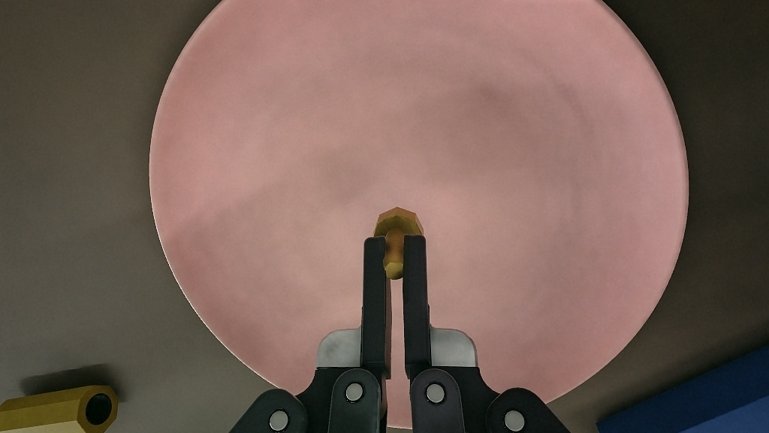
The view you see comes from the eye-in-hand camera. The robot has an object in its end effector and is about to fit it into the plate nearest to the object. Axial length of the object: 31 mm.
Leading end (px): [398, 228]
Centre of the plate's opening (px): [399, 236]
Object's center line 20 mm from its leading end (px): [396, 253]
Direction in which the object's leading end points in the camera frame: [0.07, -0.35, 0.93]
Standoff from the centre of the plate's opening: 11 mm
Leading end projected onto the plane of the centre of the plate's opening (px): [402, 216]
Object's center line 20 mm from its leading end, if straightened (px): [390, 256]
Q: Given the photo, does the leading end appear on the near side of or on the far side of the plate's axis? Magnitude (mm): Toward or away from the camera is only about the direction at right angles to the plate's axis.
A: 8 mm to the near side
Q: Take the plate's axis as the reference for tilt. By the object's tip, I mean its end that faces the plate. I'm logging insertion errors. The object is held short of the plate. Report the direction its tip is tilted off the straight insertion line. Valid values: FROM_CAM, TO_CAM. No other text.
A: FROM_CAM
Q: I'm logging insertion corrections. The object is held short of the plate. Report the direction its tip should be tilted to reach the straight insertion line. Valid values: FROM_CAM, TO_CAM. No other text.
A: TO_CAM
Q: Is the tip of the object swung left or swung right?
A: It's swung left.
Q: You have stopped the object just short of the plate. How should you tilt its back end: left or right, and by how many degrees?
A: Left, 4°
